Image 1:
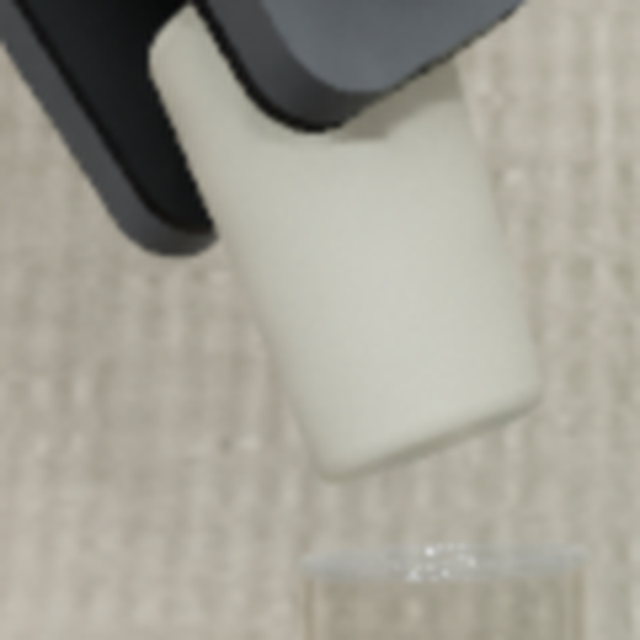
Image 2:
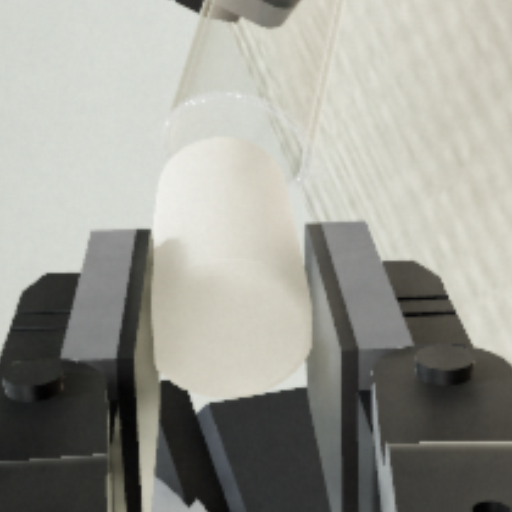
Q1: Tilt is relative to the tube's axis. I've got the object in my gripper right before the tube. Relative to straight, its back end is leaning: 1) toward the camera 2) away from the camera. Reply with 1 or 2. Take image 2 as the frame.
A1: 1
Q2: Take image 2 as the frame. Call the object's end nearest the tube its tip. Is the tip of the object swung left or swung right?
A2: It's swung left.
